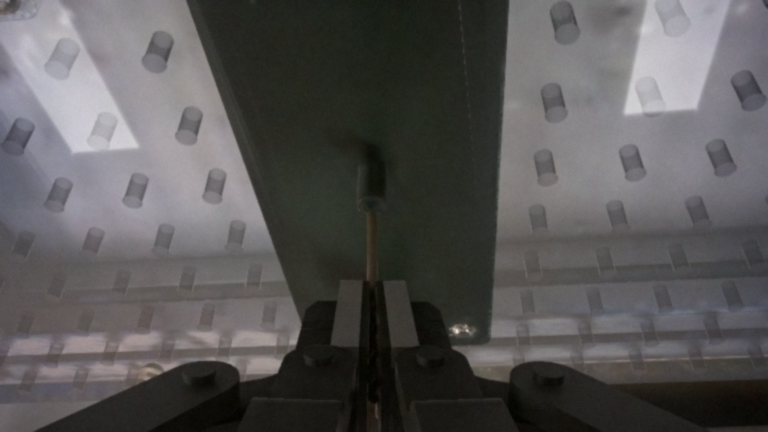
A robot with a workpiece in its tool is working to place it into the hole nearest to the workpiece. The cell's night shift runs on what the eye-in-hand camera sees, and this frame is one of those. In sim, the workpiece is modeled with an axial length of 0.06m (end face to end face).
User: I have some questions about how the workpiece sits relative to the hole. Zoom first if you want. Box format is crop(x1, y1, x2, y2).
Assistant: crop(300, 140, 450, 290)
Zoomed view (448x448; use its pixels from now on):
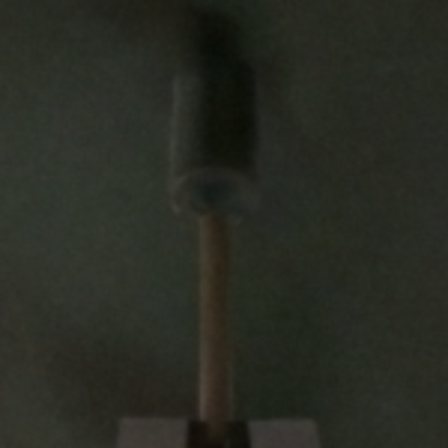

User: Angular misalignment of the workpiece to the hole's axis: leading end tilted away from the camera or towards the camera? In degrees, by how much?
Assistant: 13° away

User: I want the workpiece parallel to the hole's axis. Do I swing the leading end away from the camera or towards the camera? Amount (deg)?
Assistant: 13° towards

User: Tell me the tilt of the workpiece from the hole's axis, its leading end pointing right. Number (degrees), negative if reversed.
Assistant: -1

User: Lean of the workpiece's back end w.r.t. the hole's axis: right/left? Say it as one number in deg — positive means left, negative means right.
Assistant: -1

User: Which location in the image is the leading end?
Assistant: (214, 221)

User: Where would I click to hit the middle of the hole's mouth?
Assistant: (214, 199)

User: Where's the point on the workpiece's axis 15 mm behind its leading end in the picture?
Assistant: (215, 331)

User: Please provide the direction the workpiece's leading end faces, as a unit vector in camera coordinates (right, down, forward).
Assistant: [-0.02, -0.60, 0.80]

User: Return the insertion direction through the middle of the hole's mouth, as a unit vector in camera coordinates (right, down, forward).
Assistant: [0.01, -0.77, 0.64]

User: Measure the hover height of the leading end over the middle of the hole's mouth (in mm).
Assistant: 2.6

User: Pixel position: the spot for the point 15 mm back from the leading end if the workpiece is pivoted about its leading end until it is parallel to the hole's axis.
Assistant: (210, 359)

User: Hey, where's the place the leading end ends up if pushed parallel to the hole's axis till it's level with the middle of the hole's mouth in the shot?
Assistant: (215, 198)

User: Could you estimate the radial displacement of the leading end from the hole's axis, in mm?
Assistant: 0.2
